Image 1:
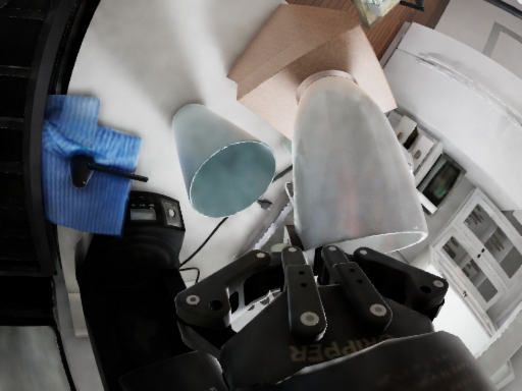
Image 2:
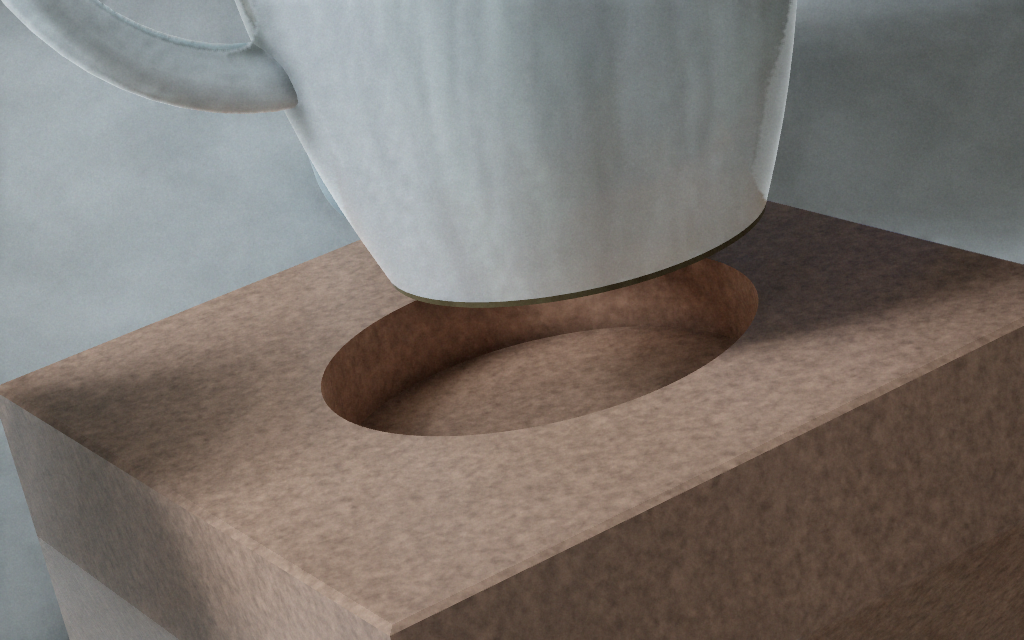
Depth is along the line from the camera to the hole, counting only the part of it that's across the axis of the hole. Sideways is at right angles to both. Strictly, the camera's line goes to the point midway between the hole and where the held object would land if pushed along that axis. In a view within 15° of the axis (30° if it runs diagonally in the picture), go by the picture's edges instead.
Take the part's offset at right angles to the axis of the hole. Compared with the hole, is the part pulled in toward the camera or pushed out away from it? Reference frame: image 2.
Pushed out
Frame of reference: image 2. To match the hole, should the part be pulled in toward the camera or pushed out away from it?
Pulled in
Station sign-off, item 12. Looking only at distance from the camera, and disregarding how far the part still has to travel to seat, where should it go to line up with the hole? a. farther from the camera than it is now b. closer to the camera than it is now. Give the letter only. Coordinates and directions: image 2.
b
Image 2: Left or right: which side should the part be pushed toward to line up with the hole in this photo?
left
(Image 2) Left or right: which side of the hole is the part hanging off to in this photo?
right
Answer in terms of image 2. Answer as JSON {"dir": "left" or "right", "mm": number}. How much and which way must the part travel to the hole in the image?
{"dir": "left", "mm": 10}
